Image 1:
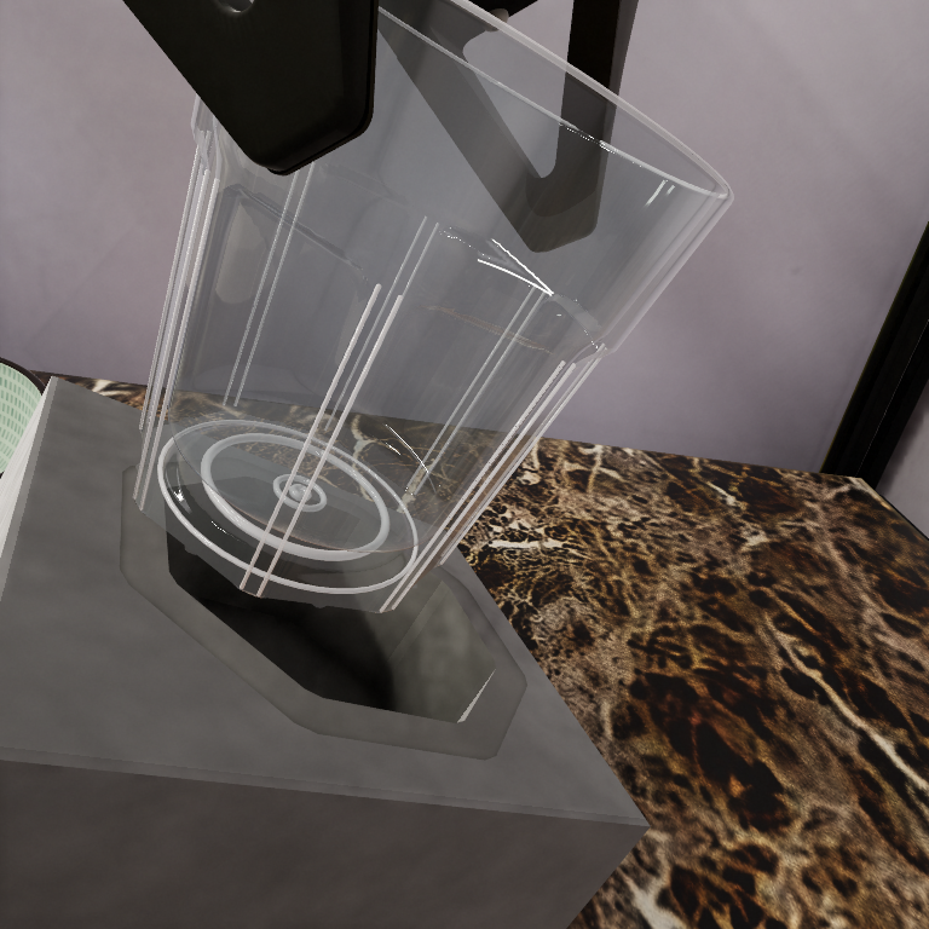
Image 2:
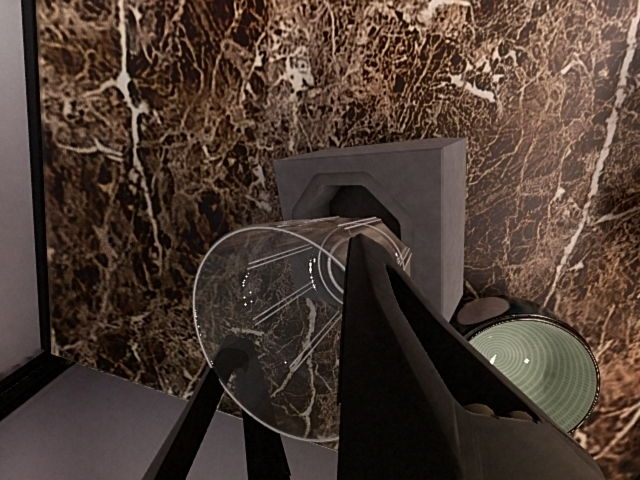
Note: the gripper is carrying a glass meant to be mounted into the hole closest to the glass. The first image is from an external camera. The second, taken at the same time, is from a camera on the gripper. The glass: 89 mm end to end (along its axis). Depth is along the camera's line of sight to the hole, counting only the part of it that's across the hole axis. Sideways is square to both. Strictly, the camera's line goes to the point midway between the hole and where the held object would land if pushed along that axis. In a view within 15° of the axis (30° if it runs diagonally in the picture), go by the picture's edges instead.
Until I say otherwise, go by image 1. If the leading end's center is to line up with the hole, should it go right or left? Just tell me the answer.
Right

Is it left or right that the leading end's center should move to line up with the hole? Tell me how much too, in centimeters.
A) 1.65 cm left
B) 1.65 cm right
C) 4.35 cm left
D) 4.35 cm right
B

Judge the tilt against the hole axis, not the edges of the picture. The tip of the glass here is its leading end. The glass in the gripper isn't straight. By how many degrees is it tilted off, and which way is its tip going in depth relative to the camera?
11°, tip away from the camera

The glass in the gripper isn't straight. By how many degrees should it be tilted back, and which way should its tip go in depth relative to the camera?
11°, tip toward the camera

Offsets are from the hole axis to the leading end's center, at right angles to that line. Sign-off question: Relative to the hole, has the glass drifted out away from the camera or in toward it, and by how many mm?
Out away from the camera, 6.0 mm

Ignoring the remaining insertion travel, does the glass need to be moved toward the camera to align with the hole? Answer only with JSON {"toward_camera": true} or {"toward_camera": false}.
{"toward_camera": true}

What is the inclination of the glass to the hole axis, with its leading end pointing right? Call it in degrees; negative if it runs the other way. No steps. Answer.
4
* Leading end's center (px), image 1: (297,499)
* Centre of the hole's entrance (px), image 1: (340,581)
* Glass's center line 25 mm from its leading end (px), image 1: (344,400)
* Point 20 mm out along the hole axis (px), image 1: (390,503)
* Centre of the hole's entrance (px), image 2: (347,241)
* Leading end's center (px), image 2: (358,267)
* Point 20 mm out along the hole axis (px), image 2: (329,253)
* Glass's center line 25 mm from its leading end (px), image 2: (342,281)
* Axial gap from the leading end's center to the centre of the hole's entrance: 0.84 cm
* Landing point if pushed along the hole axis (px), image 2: (365,262)
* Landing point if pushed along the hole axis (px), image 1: (277,531)
